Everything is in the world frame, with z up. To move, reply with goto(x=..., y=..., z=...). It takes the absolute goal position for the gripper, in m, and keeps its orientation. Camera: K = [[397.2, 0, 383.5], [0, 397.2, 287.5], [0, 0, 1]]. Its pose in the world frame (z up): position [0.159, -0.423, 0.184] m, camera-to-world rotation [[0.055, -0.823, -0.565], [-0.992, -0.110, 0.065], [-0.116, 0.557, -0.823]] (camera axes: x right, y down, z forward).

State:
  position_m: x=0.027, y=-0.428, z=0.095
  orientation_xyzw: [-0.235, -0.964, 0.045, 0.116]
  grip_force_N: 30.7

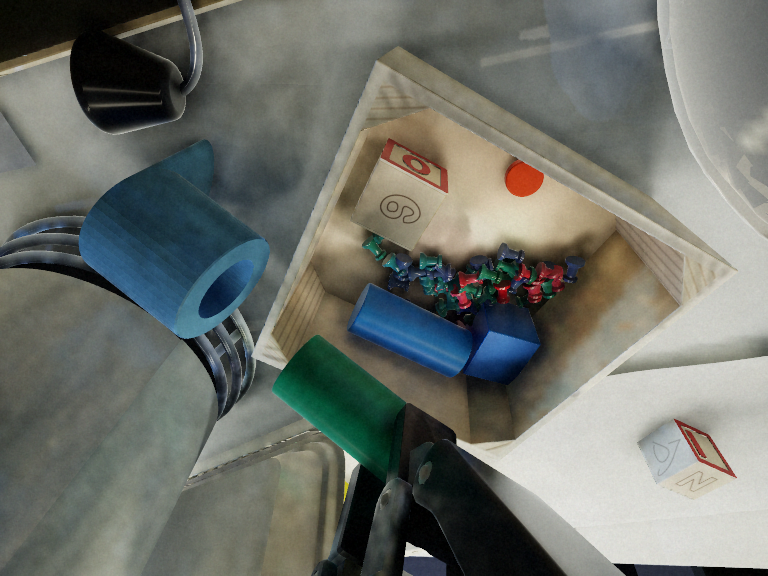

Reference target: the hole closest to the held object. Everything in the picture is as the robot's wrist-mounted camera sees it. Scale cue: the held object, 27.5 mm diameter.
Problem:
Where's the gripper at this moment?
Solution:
x=0.027, y=-0.428, z=0.095
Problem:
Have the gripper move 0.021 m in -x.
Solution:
goto(x=0.006, y=-0.428, z=0.095)
